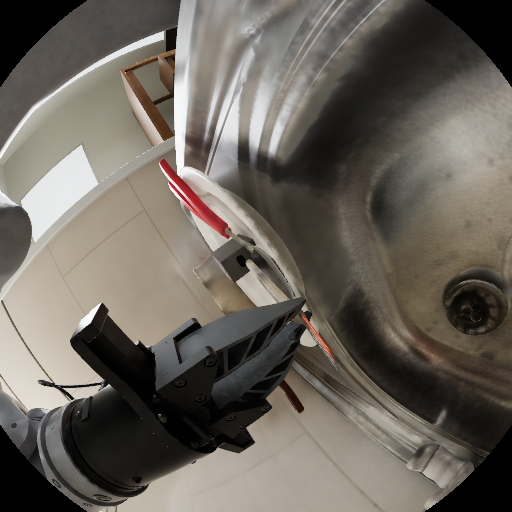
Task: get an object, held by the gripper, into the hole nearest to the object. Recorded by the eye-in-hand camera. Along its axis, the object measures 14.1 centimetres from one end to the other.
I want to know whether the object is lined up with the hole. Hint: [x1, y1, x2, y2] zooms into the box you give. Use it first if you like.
[200, 210, 300, 310]
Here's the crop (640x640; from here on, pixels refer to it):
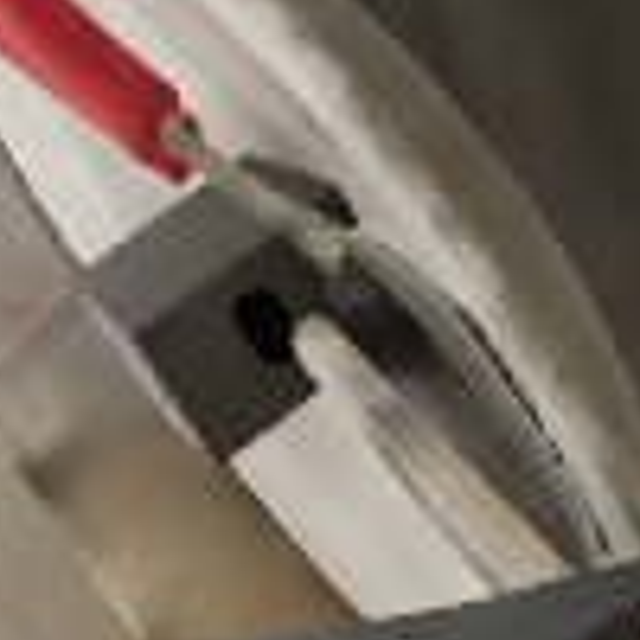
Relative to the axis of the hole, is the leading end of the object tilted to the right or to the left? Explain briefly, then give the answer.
Leading end at [322, 350]
50 mm back along its center line: [433, 480]
If it were straight, that would be at [494, 466]
The difference has a component of 59.6 px to the left
At about 7.1 px/mm, that's 59.6 / 7.1 = 8.4 mm
Its tail end leans asin(8.4 / 50) = 10° that way, so its leading end points to the right
Final answer: right
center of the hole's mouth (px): [268, 327]
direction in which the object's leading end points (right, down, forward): [-0.29, -0.28, 0.91]
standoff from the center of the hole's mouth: 18.9 mm
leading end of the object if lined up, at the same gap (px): [316, 361]
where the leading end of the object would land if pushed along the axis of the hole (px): [274, 317]
